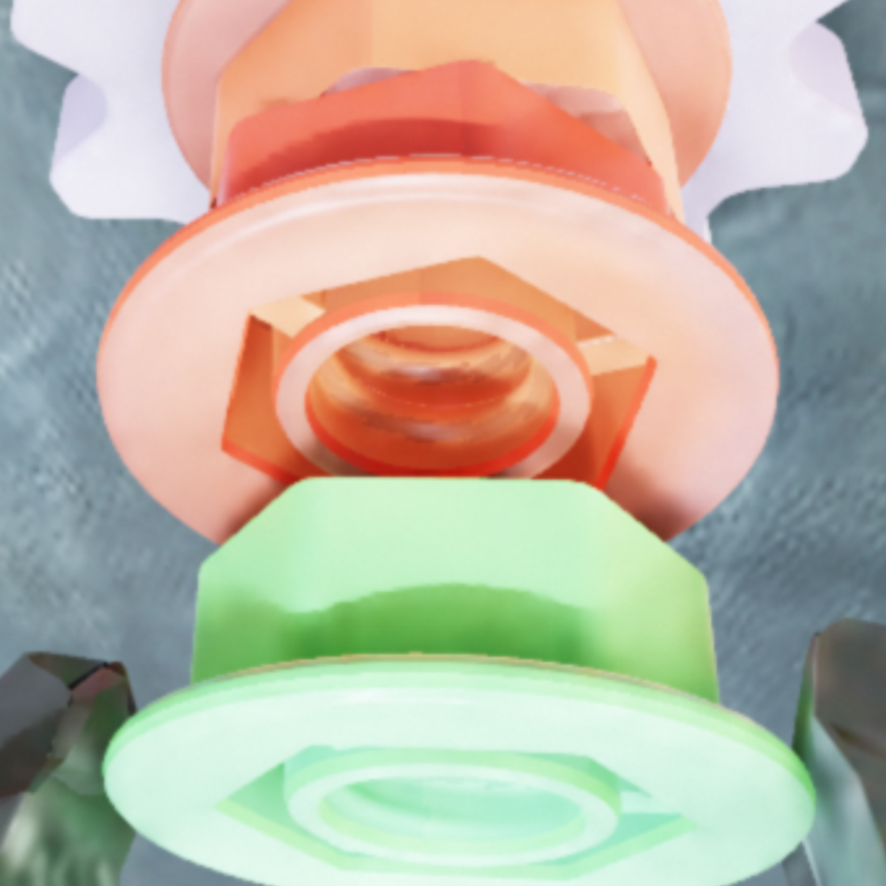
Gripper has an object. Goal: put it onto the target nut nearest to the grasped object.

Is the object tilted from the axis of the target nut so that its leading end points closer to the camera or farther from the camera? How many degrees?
10° closer

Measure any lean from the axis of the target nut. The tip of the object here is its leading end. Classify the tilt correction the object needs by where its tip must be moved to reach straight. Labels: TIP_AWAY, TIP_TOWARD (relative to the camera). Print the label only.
TIP_AWAY

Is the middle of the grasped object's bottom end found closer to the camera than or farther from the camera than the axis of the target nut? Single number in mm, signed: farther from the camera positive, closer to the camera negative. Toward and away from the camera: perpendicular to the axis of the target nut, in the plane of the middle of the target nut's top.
9

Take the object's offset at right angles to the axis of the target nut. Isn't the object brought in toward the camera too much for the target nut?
No

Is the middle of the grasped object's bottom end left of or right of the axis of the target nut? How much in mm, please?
1 mm right

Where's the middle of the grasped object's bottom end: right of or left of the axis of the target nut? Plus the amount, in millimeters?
1 mm right

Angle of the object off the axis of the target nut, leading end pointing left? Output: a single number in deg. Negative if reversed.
-1

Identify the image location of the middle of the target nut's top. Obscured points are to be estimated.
[431, 417]

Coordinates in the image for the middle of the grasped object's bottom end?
[447, 574]

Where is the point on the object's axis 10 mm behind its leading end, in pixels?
[450, 767]

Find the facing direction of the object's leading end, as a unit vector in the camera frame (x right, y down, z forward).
[0.08, -0.78, 0.63]

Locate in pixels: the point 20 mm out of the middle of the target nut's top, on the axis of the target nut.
[443, 790]

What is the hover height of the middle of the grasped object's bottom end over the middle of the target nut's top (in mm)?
3

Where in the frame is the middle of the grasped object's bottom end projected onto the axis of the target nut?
[433, 470]

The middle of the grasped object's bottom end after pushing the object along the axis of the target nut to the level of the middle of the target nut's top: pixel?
[445, 521]
